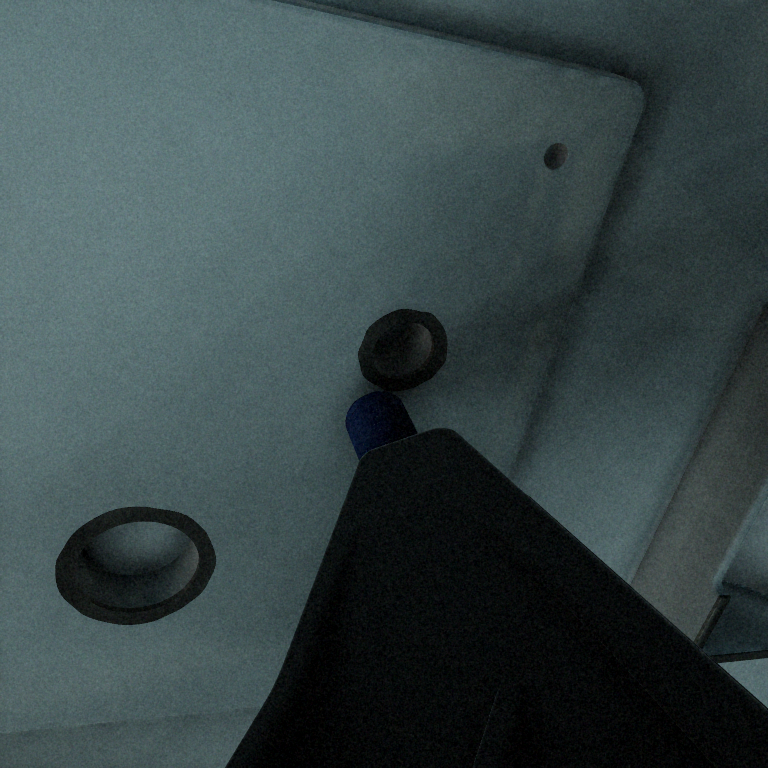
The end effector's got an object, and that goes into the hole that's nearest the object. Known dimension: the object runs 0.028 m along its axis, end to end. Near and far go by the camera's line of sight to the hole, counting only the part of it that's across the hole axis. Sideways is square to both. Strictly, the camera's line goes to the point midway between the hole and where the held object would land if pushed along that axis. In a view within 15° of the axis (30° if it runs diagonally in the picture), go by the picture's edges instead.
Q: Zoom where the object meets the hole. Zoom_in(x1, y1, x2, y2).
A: zoom_in(260, 280, 490, 510)
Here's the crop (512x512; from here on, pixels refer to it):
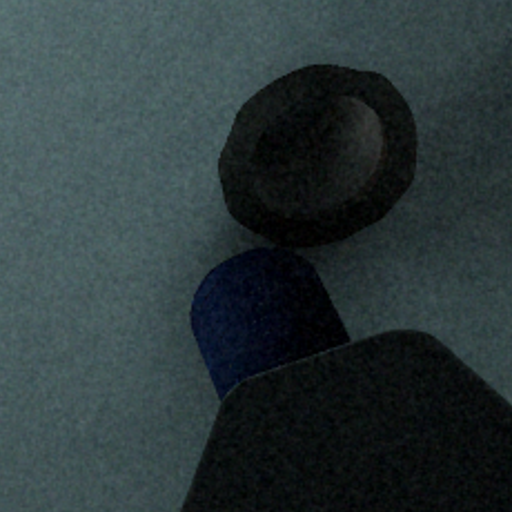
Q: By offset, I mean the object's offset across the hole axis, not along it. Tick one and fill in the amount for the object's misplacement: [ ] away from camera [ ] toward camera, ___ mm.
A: Away from camera, 3 mm
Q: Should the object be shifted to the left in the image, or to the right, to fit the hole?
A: It should be shifted to the right.
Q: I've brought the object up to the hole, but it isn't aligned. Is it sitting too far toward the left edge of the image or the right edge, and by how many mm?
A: The left edge, 8 mm
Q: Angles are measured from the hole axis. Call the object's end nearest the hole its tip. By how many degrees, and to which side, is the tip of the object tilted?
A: 3° to the right
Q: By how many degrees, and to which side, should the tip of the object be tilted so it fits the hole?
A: 3° to the left
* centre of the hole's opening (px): (319, 159)
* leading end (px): (254, 300)
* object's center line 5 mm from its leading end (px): (274, 348)
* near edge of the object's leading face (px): (223, 252)
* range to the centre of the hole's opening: 10.9 cm
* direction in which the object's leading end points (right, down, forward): [-0.25, -0.52, 0.82]
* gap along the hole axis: 0.005 m
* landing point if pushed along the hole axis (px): (230, 256)
